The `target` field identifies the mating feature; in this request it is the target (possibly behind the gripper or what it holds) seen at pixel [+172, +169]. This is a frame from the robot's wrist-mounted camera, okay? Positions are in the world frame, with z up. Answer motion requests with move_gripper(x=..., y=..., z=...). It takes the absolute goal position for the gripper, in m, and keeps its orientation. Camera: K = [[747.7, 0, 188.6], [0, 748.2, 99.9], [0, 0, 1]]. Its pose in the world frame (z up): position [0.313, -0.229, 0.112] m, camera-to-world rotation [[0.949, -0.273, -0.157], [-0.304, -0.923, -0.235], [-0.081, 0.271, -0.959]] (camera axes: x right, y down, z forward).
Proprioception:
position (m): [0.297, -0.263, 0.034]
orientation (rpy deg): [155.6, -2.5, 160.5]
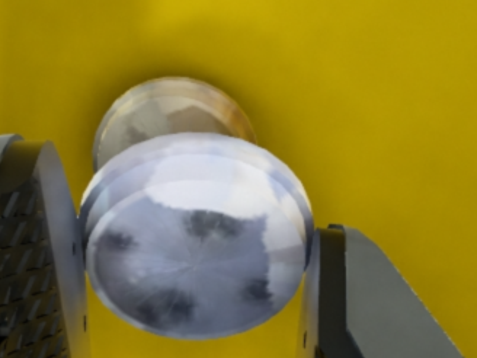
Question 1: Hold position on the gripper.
move_gripper(x=0.297, y=-0.263, z=0.034)

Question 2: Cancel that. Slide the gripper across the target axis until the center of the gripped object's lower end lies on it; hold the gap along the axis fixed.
move_gripper(x=0.290, y=-0.266, z=0.034)
